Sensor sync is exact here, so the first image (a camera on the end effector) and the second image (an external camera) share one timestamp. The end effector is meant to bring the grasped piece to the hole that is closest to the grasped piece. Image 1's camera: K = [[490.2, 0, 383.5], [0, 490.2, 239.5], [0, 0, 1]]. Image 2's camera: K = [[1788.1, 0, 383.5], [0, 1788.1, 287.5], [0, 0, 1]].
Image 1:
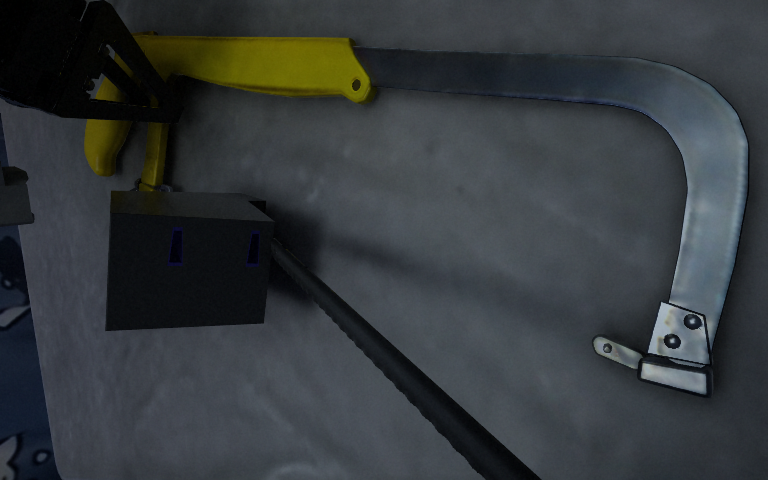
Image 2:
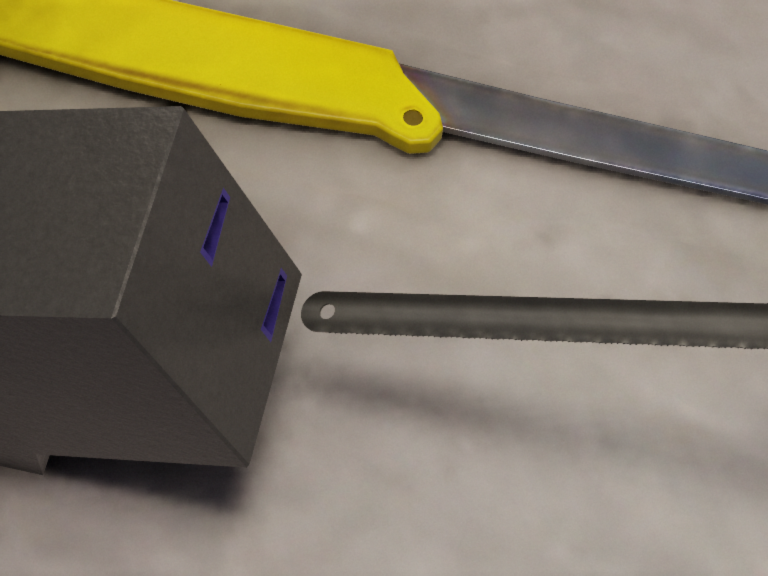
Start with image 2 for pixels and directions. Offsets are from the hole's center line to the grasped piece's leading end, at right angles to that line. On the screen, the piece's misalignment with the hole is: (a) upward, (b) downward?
(b) downward
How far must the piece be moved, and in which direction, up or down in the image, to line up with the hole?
1.3 mm up
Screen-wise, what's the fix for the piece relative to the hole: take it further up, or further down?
Take it further up on the screen.
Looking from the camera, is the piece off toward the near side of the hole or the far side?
Far side
